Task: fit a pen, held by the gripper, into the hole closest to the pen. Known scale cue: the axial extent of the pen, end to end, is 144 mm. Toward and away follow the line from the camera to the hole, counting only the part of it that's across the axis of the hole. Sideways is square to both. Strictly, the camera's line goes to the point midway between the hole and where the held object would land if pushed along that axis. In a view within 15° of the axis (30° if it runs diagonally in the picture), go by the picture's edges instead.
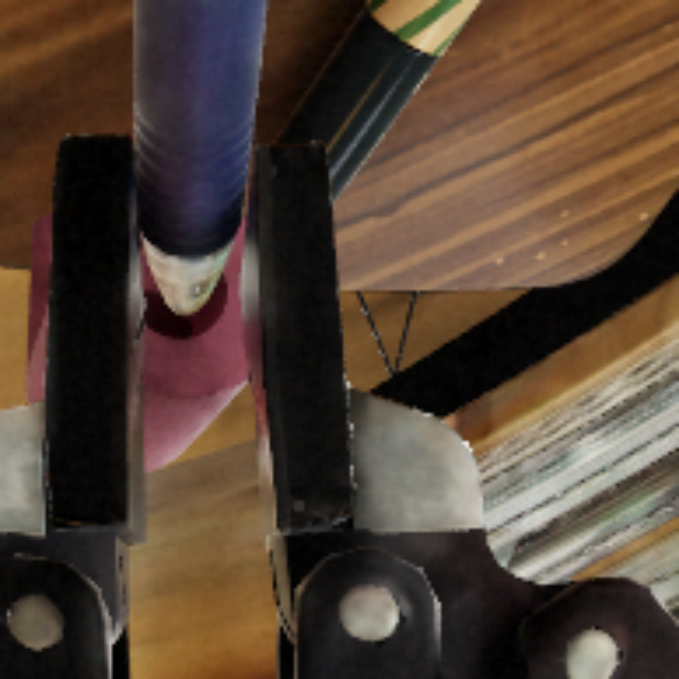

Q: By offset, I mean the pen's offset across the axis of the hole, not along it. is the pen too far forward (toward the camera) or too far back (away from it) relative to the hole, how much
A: too far forward, 3 mm
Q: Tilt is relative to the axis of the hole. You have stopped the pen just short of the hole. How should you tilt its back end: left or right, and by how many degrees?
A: Right, 14°
